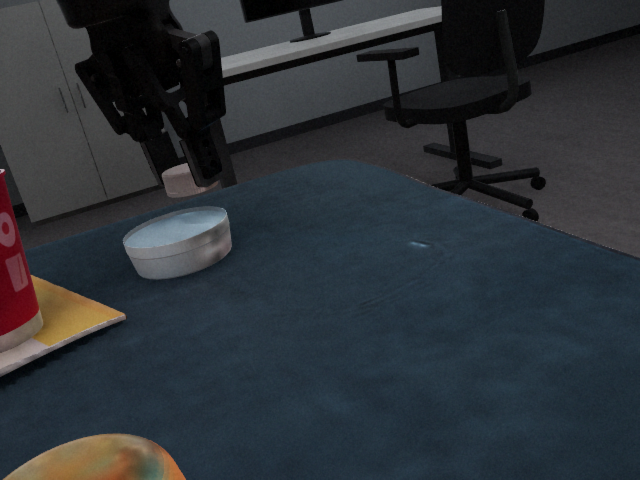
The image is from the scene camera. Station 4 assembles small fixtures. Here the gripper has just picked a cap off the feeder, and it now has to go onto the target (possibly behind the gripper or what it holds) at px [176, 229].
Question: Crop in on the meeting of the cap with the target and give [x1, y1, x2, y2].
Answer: [50, 60, 310, 320]
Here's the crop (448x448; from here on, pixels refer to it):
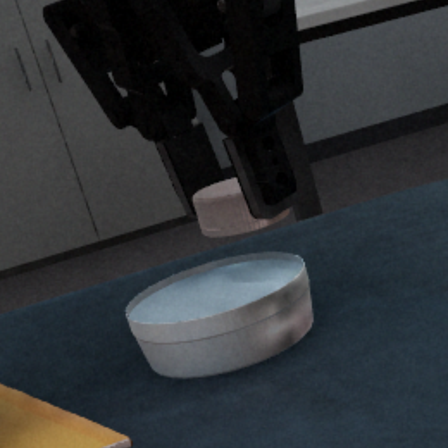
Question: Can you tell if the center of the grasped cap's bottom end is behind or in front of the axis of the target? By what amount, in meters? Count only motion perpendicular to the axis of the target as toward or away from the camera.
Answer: Can't tell exactly from this view: probably between 0.006 m behind and 0.018 m behind. I'd look again from closer, or from another side.
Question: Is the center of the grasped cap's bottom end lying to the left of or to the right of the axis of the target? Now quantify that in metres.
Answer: 0.020 m right
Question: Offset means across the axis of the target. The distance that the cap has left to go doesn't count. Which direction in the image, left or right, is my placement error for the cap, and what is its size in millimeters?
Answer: Right, 20 mm
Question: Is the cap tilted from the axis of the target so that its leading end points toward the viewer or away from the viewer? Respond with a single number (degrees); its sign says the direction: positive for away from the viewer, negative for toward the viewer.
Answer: -1
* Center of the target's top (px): [218, 292]
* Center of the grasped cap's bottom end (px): [246, 222]
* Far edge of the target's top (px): [212, 269]
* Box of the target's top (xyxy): [129, 259, 305, 330]
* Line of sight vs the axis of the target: 73°
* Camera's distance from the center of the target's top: 48.4 cm
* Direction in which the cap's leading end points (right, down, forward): [0.20, 0.92, 0.34]
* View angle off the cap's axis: 77°
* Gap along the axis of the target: 0.024 m
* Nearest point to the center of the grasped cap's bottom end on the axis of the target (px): [201, 241]
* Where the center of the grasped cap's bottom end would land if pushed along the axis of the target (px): [261, 272]
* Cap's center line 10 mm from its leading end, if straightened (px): [239, 200]
